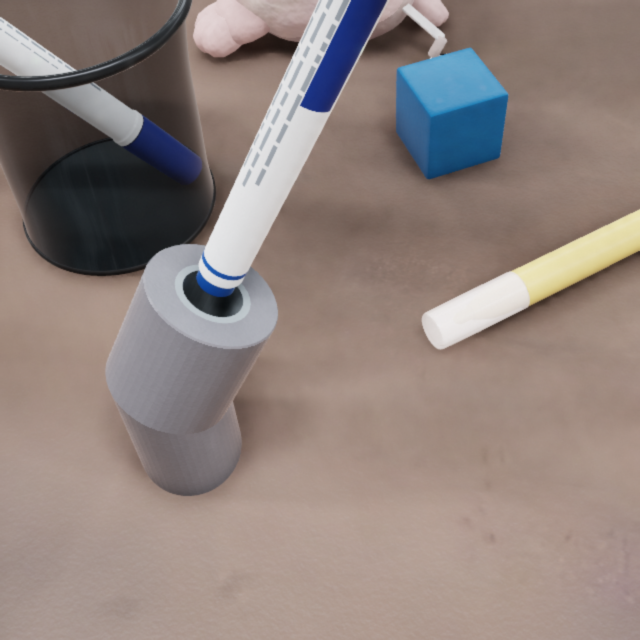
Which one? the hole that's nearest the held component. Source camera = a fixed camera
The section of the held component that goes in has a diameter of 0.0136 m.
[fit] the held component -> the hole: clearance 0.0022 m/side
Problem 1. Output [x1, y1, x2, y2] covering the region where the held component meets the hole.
[90, 180, 290, 380]
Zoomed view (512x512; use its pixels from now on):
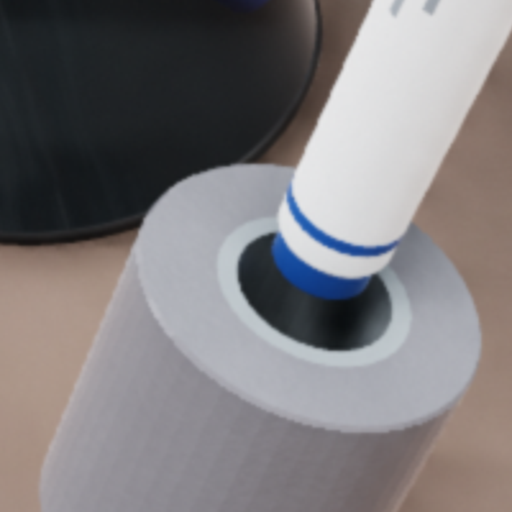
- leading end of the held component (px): [319, 264]
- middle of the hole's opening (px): [315, 289]
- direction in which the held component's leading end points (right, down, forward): [-0.41, 0.65, 0.64]
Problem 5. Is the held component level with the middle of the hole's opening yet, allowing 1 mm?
yes
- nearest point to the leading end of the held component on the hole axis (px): [316, 288]
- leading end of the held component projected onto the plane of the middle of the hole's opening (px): [319, 265]
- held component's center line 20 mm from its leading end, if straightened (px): [383, 135]
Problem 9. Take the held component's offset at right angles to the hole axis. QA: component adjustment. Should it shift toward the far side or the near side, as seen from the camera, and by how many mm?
Near side, 4 mm
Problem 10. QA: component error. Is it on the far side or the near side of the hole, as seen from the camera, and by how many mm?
Far side, 4 mm
